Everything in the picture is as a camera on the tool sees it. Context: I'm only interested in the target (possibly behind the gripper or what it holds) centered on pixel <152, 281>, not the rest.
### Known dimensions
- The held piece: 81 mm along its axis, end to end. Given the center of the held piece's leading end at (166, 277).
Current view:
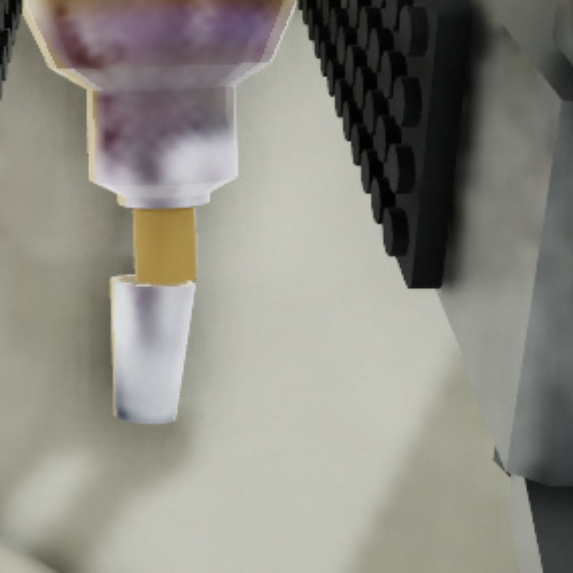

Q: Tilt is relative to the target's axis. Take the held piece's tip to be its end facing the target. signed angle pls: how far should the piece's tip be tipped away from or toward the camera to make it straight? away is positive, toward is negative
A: -4°

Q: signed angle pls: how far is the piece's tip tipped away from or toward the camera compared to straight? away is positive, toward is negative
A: +4°

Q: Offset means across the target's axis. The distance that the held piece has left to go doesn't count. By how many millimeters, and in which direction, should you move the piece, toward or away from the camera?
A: 8 mm away from the camera
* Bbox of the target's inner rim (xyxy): [118, 276, 187, 286]
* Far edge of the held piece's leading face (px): (166, 271)
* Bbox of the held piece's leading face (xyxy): [135, 271, 198, 284]
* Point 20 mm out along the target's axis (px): (161, 121)
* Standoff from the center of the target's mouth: 2 mm
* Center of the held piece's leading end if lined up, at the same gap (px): (153, 268)
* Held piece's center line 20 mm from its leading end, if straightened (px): (176, 107)
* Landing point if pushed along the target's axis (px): (165, 291)
